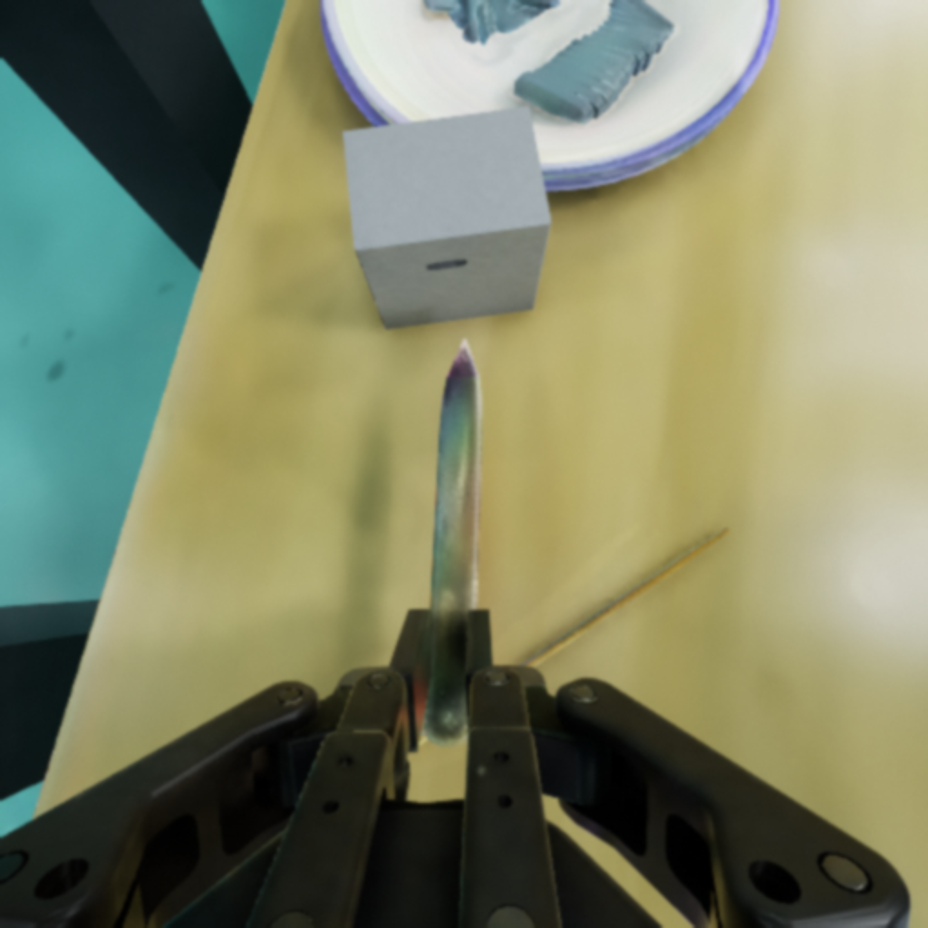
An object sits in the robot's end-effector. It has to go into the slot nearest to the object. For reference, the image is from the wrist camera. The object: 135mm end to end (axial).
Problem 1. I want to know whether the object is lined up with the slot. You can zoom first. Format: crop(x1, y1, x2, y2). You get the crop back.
crop(270, 230, 570, 530)
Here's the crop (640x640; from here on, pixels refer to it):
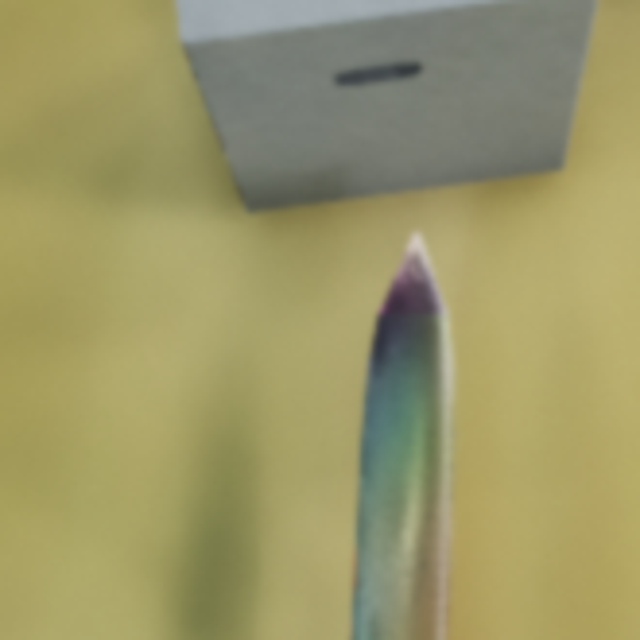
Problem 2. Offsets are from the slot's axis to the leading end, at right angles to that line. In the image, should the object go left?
Yes
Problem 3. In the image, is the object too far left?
No
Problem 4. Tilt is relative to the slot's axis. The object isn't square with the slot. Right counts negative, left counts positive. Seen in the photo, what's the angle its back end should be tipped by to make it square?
-10°
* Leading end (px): x=416, y=231
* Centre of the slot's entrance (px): x=377, y=74
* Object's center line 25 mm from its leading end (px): x=410, y=372
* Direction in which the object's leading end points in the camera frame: [0.04, -0.97, 0.22]
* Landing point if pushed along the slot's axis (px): x=395, y=84
